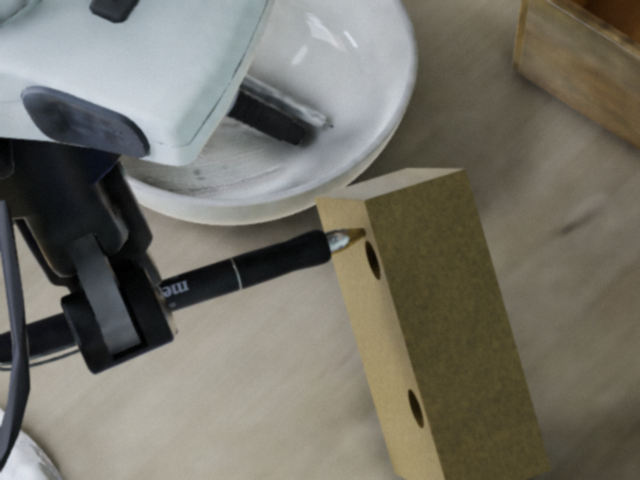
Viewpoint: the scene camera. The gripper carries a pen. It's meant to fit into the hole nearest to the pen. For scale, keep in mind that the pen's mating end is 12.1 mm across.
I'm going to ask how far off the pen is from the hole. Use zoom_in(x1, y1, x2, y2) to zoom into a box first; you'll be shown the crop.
zoom_in(270, 160, 450, 340)
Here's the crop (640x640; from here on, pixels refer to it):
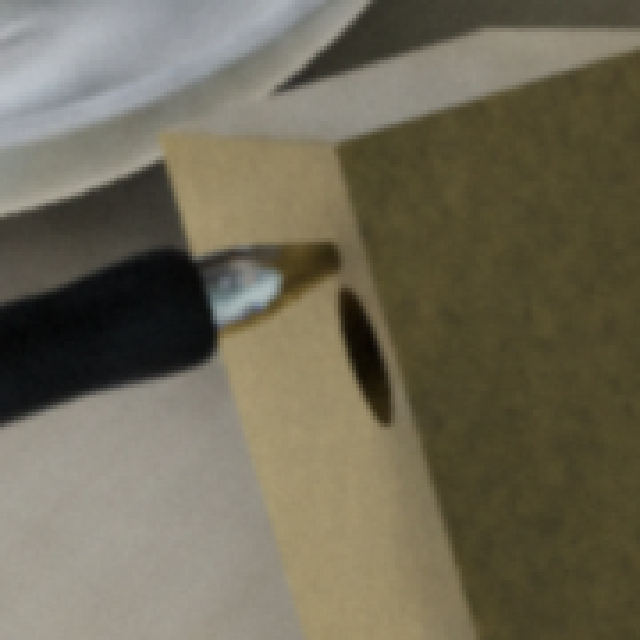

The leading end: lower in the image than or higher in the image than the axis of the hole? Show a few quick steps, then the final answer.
Leading end at x=337, y=255, hole at x=365, y=356
Gap along the axis ≈ 0.2 mm
Pushed straight in, it lands at x=338, y=255
Its miss has a component of 104.7 px up in the image
Scale that way ≈ 10.52 px/mm
Offset = 104.7 / 10.52 = 10.0 mm
=> higher

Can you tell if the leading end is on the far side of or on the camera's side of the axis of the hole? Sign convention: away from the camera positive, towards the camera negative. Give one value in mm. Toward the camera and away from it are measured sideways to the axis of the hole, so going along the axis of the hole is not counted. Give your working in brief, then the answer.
Leading end at x=337, y=255, hole at x=365, y=356
Gap along the axis ≈ 0.2 mm
Pushed straight in, it lands at x=338, y=255
Its miss has a component of 5.3 px towards the camera
Scale that way ≈ 2.34 px/mm
Offset = 5.3 / 2.34 = 2.3 mm
=> -2.3

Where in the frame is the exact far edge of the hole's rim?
x=349, y=361

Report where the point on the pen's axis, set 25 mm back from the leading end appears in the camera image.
x=90, y=335

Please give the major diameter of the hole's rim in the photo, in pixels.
148 px

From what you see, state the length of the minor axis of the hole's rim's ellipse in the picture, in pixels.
33 px

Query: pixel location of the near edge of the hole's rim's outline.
x=381, y=352

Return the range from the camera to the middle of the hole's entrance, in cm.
78.8 cm

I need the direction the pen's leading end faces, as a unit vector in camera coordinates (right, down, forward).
[0.93, -0.30, 0.19]

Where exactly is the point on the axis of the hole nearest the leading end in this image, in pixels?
x=363, y=357
